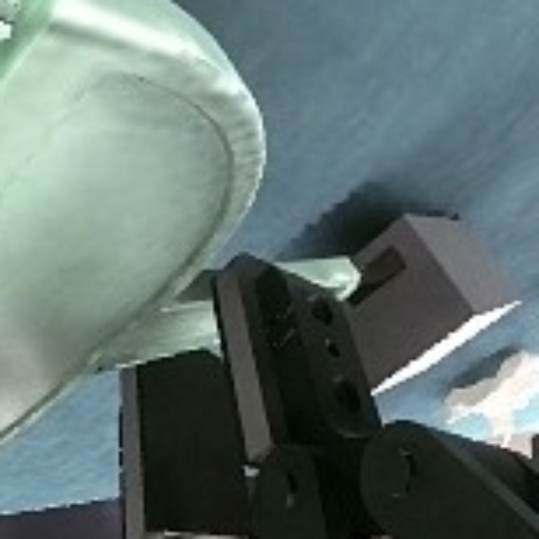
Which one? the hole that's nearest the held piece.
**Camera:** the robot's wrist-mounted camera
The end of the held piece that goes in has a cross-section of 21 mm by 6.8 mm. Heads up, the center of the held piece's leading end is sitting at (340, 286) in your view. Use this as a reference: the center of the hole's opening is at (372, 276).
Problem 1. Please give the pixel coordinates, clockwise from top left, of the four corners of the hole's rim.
(338, 287), (392, 243), (408, 265), (352, 309)

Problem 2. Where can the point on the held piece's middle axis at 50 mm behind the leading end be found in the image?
(220, 308)

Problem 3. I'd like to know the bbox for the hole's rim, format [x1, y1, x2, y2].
[338, 243, 408, 309]

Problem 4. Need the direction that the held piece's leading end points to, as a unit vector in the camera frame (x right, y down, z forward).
[0.51, 0.02, 0.86]

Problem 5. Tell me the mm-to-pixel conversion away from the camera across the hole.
3.1

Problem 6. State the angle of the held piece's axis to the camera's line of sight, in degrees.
29 deg

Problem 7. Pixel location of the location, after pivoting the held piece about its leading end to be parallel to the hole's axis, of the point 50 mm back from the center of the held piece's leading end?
(230, 300)

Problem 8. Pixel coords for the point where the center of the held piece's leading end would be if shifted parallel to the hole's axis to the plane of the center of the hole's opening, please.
(378, 281)

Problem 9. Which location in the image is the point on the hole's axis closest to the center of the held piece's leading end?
(333, 281)

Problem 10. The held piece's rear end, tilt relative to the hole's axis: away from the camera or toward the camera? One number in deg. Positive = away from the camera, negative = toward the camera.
3

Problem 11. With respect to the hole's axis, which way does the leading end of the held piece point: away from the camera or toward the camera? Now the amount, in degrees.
Toward, 3 deg

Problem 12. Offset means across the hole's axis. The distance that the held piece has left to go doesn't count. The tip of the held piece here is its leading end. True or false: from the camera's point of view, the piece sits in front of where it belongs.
True

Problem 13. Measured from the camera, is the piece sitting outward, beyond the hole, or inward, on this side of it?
Inward
